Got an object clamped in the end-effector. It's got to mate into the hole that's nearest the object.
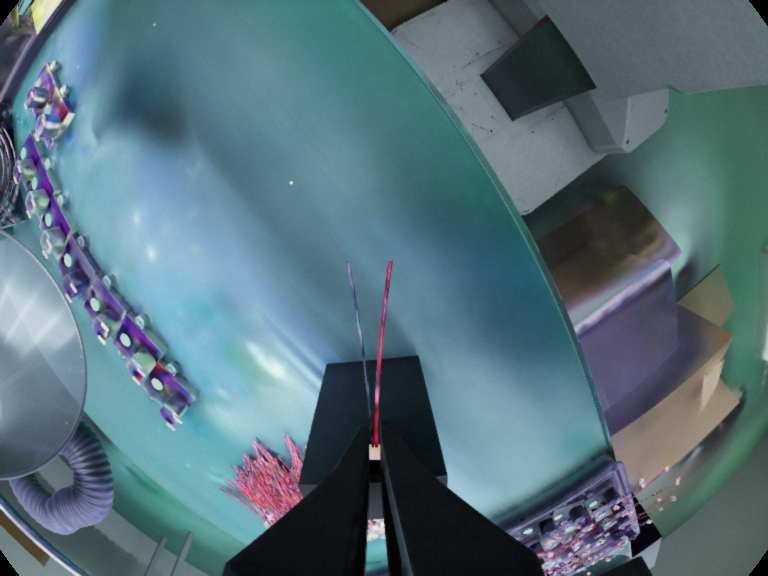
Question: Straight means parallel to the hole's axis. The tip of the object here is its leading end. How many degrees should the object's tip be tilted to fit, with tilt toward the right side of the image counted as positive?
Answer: 6°
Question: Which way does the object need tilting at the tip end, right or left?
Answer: Right
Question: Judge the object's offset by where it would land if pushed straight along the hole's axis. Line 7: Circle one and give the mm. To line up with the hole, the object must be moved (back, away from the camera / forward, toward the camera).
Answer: Forward, toward the camera, 2 mm
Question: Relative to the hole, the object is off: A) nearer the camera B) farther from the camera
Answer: B
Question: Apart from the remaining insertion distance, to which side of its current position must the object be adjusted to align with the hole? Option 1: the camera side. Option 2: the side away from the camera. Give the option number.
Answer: 1
